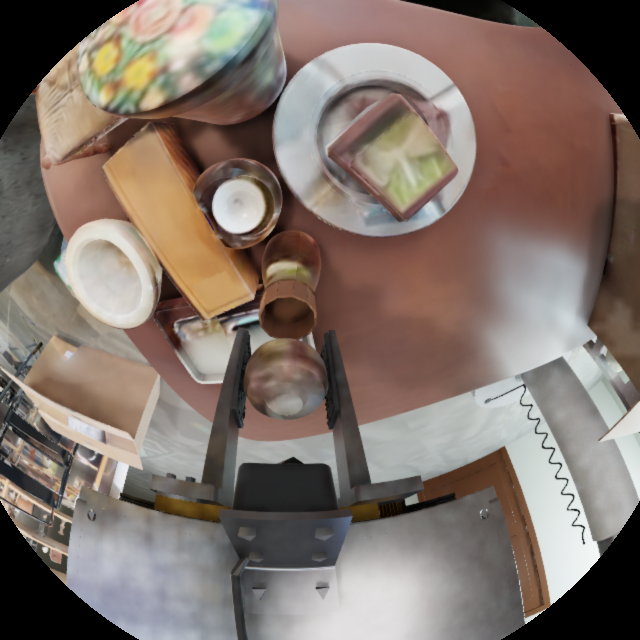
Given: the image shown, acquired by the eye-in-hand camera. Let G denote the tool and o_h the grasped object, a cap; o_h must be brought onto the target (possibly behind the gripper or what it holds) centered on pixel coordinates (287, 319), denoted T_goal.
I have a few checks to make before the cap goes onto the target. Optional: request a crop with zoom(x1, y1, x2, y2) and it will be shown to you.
zoom(220, 260, 430, 470)
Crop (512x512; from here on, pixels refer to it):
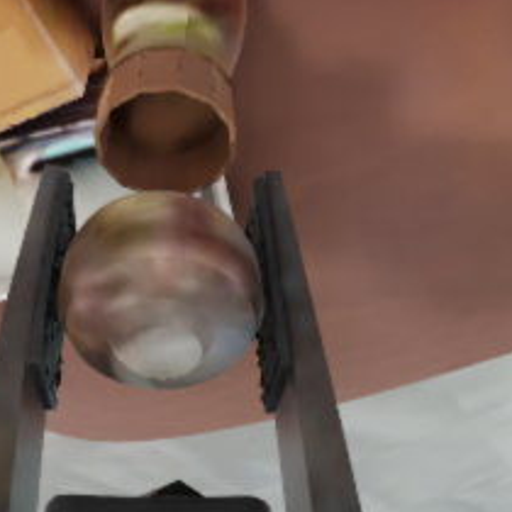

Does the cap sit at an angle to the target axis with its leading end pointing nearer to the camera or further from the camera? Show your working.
If it were straight, the cap would be seen about 50° from end-on
It's seen about 39° from end-on
Its tail end leans 50 - 39 = 11° nearer to the camera, so its leading end points further from the camera
Final answer: Further

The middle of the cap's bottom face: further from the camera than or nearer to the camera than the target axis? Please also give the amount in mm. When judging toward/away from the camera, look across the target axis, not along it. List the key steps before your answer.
Leading end at (160, 267), target at (165, 145)
Gap along the axis ≈ 33.5 mm
Pushed straight on, it lands at (165, 169)
Its miss has a component of 23.3 px further from the camera
Scale that way ≈ 2.98 px/mm
Offset = 23.3 / 2.98 = 7.8 mm
Final answer: Further, 7.8 mm
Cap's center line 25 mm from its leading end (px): (160, 348)
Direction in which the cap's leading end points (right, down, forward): [-0.10, -0.46, 0.88]
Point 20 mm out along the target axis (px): (162, 200)
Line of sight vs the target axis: 39°
